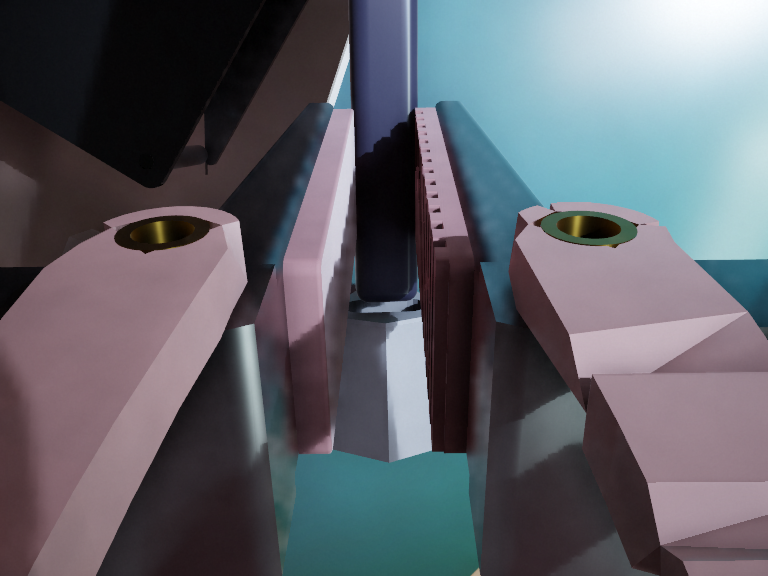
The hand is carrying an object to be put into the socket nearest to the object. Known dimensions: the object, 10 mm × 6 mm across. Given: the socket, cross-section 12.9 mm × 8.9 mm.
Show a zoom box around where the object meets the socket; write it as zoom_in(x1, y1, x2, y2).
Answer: zoom_in(260, 90, 560, 390)
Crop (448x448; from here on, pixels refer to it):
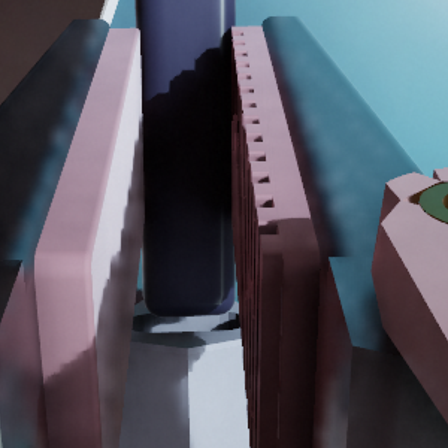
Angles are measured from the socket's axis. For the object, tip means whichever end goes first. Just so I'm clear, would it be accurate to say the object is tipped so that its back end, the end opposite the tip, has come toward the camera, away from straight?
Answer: Yes
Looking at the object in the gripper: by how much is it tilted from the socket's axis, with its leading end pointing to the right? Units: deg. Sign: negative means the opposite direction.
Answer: -1
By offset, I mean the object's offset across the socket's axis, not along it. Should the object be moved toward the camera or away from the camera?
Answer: away from the camera
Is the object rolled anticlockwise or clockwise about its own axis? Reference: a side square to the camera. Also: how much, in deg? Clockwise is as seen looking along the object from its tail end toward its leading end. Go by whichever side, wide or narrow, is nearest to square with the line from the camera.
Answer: 6° anticlockwise
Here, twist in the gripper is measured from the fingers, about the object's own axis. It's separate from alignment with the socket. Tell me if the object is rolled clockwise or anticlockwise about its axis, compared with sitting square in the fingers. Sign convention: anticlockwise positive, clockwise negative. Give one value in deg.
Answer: 7
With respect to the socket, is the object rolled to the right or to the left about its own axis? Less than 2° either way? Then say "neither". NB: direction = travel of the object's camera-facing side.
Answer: right
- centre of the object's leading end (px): (189, 312)
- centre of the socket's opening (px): (186, 321)
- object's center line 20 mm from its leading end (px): (186, 130)
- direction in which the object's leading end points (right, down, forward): [0.01, 0.96, 0.29]
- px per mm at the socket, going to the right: 8.9
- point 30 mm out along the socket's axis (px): (179, 47)
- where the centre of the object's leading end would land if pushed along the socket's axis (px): (189, 326)
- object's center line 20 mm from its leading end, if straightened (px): (184, 129)
